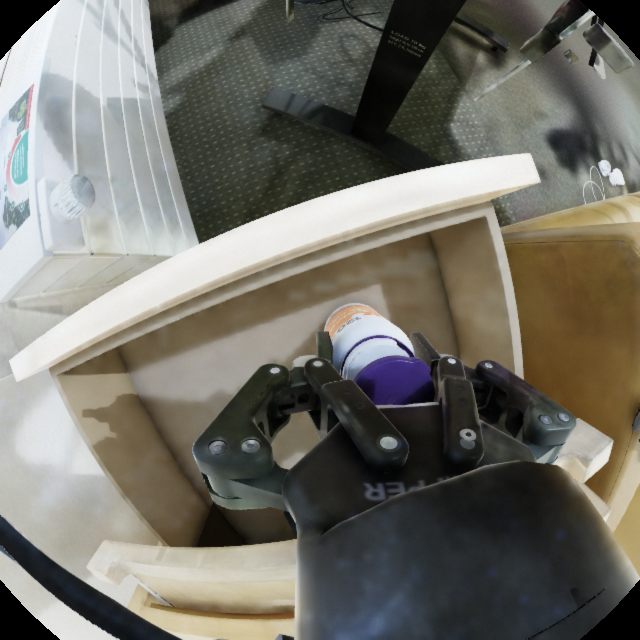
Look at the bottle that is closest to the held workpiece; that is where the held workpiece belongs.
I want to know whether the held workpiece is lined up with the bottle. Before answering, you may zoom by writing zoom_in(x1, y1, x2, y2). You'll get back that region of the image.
zoom_in(290, 340, 450, 500)
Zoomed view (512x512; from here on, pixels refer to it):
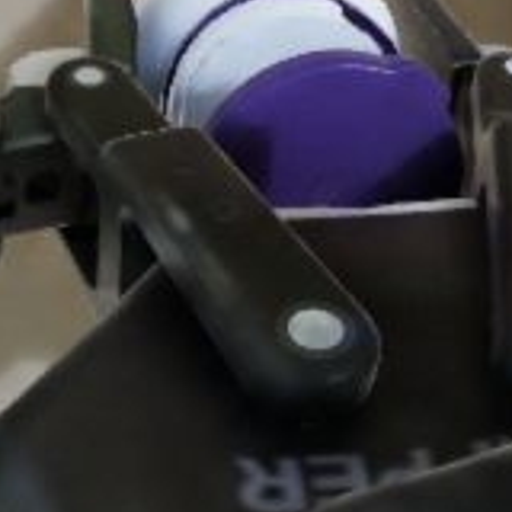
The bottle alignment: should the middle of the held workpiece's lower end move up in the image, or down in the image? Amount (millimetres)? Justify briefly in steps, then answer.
Leading end at [325, 181], bottle at [293, 123]
Gap along the axis ≈ 19.7 mm
Pushed straight on, it lands at [292, 127]
Its miss has a component of 3.2 px down in the image
Scale that way ≈ 5.92 px/mm
Offset = 3.2 / 5.92 = 0.5 mm
Answer: up, 0.5 mm
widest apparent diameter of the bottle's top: 225 px
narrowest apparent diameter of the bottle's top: 199 px
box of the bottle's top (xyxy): [182, 14, 397, 222]
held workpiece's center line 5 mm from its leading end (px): [335, 197]
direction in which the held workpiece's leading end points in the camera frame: [-0.04, -0.17, 0.98]
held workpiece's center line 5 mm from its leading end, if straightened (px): [335, 197]
